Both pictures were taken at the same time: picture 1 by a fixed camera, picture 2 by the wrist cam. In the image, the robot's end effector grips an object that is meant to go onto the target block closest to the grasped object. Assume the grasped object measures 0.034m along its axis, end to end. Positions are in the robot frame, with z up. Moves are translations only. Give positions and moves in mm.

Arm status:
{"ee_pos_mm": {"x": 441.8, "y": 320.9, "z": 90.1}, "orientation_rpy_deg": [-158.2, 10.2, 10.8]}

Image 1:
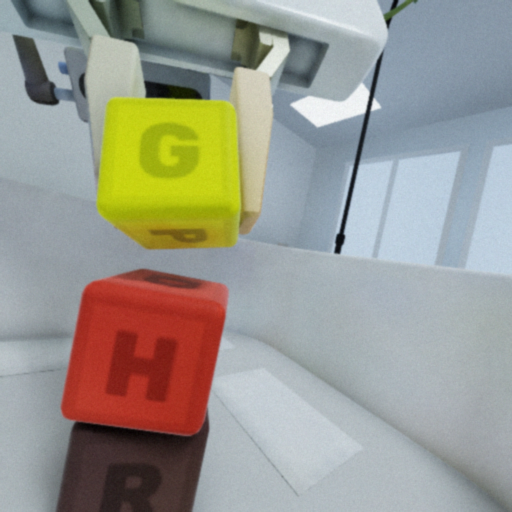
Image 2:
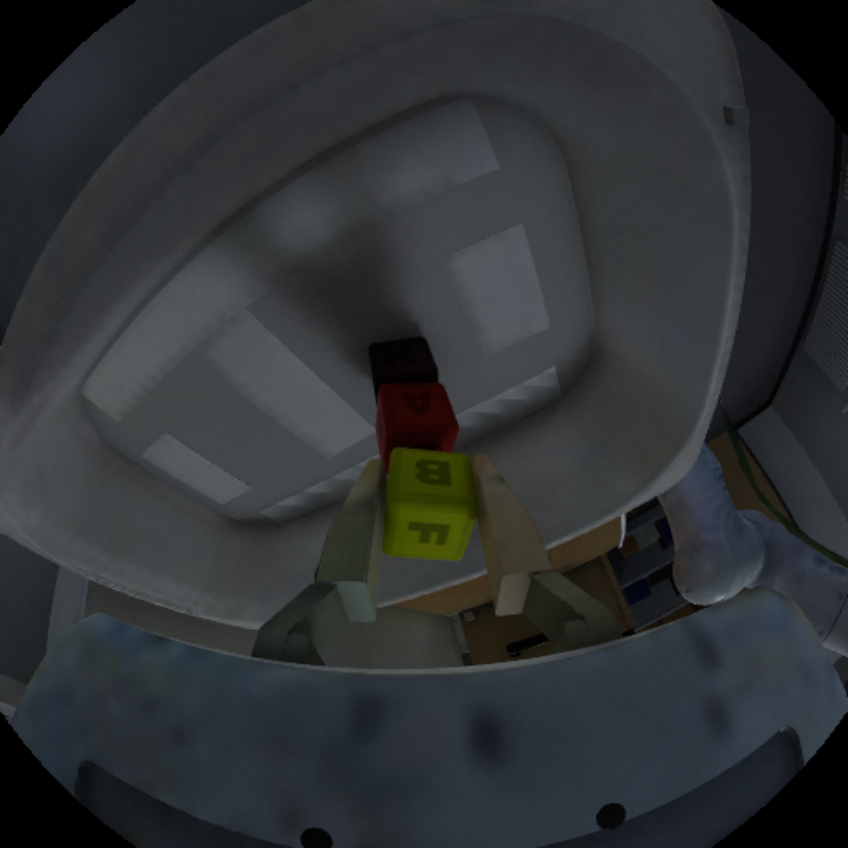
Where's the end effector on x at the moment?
441.8
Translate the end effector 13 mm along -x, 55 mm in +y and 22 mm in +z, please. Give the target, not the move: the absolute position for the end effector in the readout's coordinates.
{"x": 428.8, "y": 375.9, "z": 112.1}
